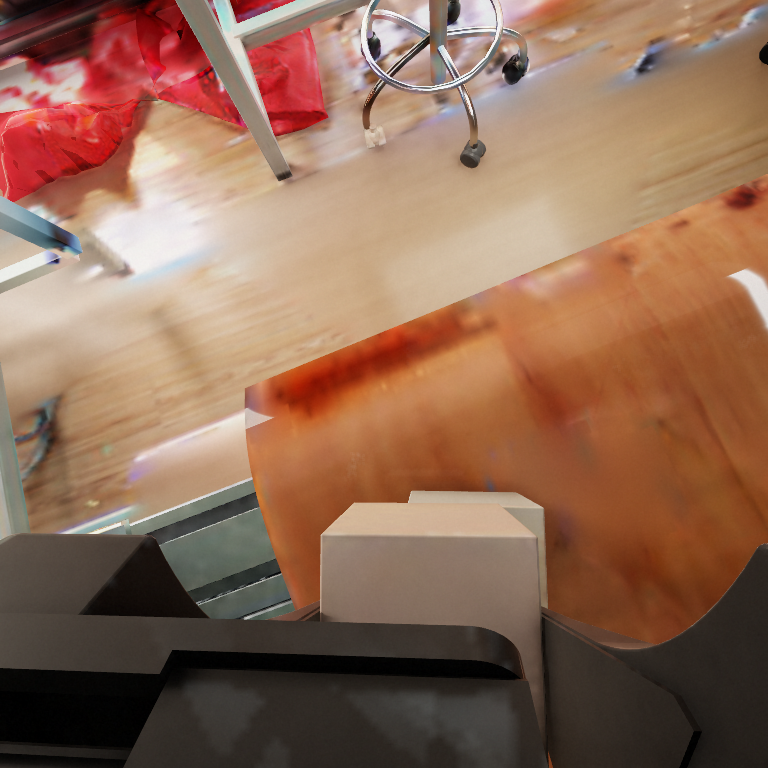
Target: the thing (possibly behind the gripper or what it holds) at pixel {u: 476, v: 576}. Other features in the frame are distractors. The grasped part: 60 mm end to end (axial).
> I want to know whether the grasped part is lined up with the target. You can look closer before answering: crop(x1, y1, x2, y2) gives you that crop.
crop(270, 338, 700, 768)
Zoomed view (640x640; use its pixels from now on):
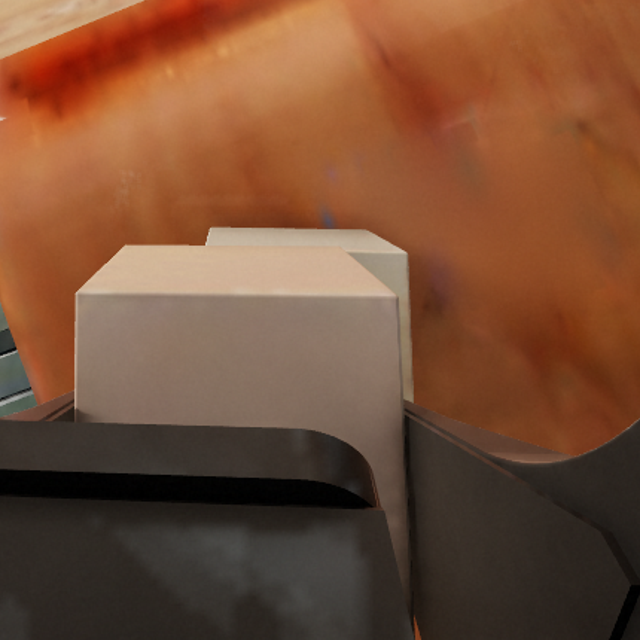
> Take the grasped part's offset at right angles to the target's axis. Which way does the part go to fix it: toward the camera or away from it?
Away from the camera, 7.1 mm.
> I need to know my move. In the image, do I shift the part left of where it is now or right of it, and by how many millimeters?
Right of it, 20.1 mm
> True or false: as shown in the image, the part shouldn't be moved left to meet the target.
True
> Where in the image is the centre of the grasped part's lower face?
(233, 357)
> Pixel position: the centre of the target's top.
(306, 355)
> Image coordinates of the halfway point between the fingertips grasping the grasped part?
(229, 401)
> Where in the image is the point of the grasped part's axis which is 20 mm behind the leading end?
(234, 384)
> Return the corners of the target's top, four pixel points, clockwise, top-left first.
(202, 247), (409, 251), (418, 472), (202, 461)
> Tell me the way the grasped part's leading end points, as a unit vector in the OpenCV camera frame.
[0.08, 0.12, 0.99]
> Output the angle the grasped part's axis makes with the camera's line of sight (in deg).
17
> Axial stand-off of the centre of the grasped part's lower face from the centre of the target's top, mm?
15.4 mm
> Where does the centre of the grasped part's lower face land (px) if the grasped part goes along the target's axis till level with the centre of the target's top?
(232, 341)
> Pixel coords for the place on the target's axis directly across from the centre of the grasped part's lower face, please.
(313, 373)
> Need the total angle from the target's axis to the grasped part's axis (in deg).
1
